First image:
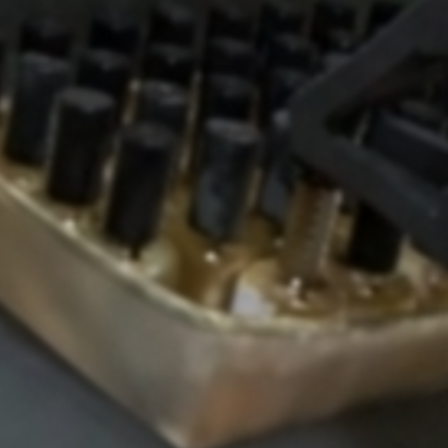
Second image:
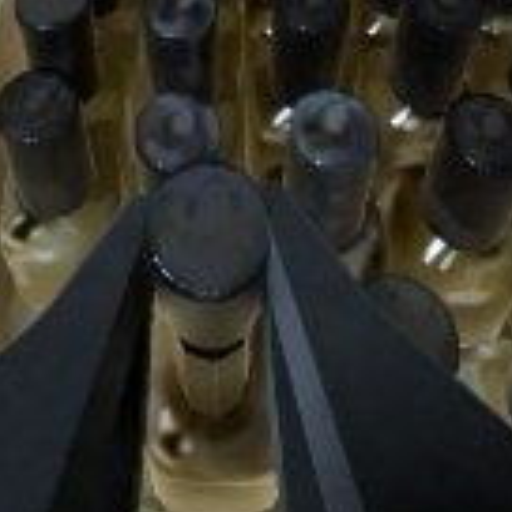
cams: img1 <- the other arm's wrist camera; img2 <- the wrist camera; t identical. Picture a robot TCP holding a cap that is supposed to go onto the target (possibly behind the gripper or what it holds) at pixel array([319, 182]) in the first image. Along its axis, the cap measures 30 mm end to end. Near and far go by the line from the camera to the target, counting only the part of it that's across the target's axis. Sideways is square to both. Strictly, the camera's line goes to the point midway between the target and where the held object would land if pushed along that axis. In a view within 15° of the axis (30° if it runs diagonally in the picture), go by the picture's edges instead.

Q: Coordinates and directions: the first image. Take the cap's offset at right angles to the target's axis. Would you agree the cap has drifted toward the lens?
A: No
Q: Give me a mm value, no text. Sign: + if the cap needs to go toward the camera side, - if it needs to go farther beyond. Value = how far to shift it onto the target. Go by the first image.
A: 1.6
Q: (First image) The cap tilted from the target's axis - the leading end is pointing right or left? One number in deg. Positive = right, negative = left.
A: -7
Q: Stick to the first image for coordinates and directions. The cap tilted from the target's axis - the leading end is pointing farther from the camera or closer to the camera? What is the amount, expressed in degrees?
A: 5° farther
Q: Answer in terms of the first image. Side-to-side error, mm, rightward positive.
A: -2.1 mm
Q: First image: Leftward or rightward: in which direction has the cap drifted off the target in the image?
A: Leftward
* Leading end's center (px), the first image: (315, 165)
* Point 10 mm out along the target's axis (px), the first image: (328, 147)
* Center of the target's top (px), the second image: (210, 314)
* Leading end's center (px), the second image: (210, 285)
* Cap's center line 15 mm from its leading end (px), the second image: (209, 257)
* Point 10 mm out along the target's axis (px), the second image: (209, 287)
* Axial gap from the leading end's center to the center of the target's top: 3.5 mm
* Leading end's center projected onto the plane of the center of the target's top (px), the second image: (210, 295)
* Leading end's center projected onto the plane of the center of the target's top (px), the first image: (312, 178)
